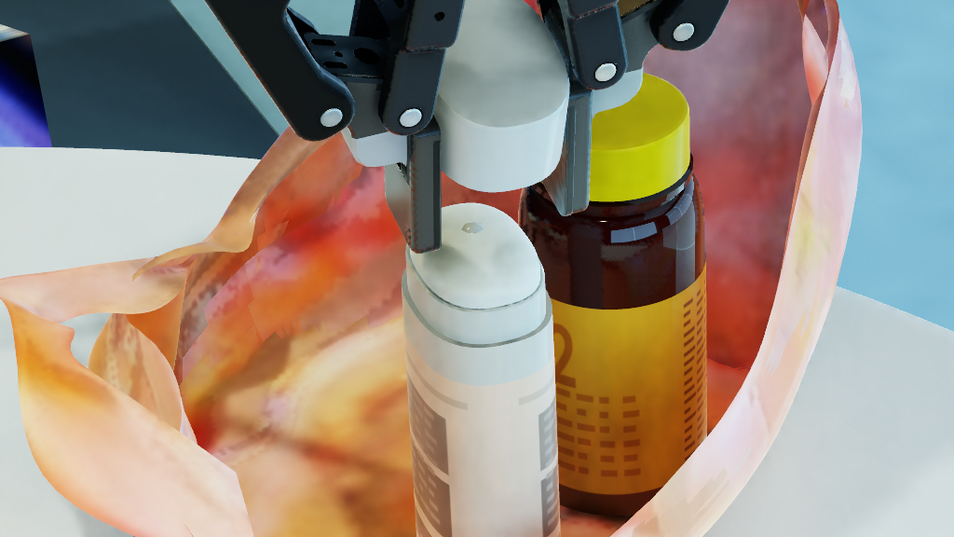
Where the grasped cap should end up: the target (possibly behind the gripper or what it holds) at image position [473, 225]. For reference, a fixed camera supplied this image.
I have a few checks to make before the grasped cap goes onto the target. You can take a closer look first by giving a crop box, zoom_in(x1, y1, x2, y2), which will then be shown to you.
zoom_in(250, 0, 570, 320)
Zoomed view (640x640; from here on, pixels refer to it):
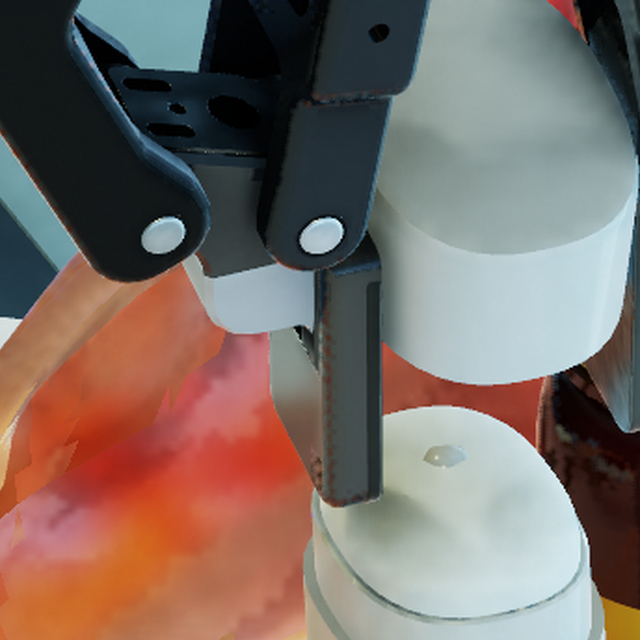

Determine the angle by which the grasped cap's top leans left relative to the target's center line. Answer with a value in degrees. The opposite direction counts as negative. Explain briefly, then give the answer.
Leading end at x=466, y=237
20 mm back along its center line: x=480, y=114
If it were straight, that would be at x=459, y=80
The difference has a component of 18.6 px right
At about 9.08 px/mm, that's 18.6 / 9.08 = 2.0 mm
Its top leans asin(2.0 / 20) = 6° that way, so its leading end points left
Answer: -6

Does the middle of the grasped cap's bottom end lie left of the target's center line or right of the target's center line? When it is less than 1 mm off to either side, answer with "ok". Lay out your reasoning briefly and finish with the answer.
Leading end at x=466, y=237, target at x=446, y=451
Gap along the axis ≈ 29.9 mm
Pushed straight on, it lands at x=476, y=464
Its miss has a component of 29.3 px right
Scale that way ≈ 8.74 px/mm
Offset = 29.3 / 8.74 = 3.4 mm
Answer: right

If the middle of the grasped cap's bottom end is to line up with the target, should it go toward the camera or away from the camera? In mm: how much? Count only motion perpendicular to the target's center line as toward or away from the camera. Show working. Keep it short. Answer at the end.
Leading end at x=466, y=237, target at x=446, y=451
Gap along the axis ≈ 29.9 mm
Pushed straight on, it lands at x=476, y=464
Its miss has a component of 14.3 px toward the camera
Scale that way ≈ 4.65 px/mm
Offset = 14.3 / 4.65 = 3.1 mm
Answer: away, 3.1 mm

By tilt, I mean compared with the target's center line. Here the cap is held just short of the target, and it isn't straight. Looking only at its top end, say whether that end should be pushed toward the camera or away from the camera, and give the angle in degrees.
Away from the camera, 17°

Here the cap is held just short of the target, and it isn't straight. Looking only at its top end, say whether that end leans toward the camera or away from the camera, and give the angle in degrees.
Toward the camera, 17°

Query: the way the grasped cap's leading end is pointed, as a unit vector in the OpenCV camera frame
[-0.07, 0.65, 0.76]

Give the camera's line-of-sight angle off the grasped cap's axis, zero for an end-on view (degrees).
43 deg
